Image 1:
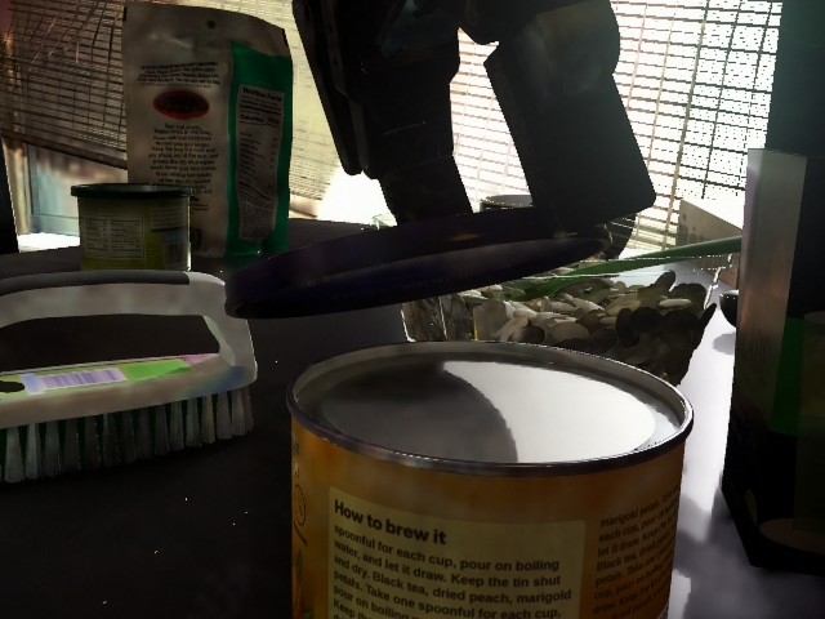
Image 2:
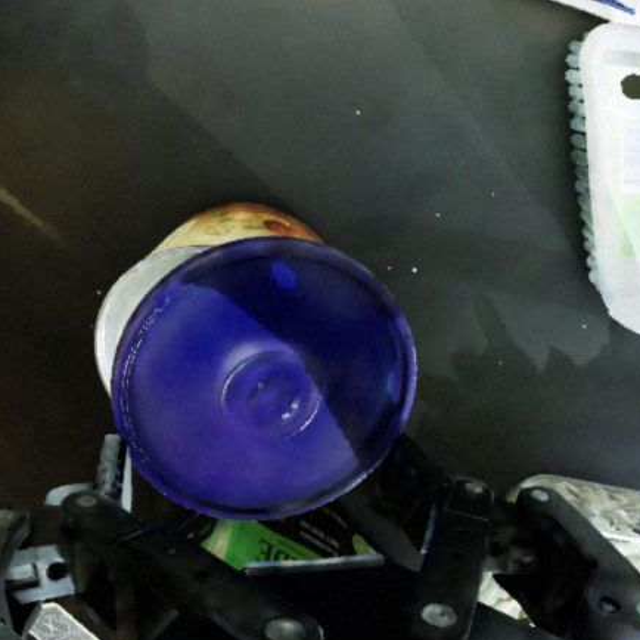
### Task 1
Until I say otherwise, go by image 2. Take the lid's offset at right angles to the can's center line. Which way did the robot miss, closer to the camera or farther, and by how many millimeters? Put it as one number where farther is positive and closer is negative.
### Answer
-14.4 mm

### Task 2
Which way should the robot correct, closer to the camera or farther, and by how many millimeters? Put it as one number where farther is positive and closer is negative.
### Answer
+14.4 mm

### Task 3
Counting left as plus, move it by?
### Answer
18.2 mm

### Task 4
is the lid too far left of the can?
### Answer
no

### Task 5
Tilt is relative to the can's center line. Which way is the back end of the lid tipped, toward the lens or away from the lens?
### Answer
Toward the lens

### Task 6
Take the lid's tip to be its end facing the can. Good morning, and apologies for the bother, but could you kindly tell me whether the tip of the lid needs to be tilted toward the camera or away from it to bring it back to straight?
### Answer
Toward

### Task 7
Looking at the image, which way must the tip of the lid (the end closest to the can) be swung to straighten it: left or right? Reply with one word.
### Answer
right

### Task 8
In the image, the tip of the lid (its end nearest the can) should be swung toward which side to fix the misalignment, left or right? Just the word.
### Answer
right
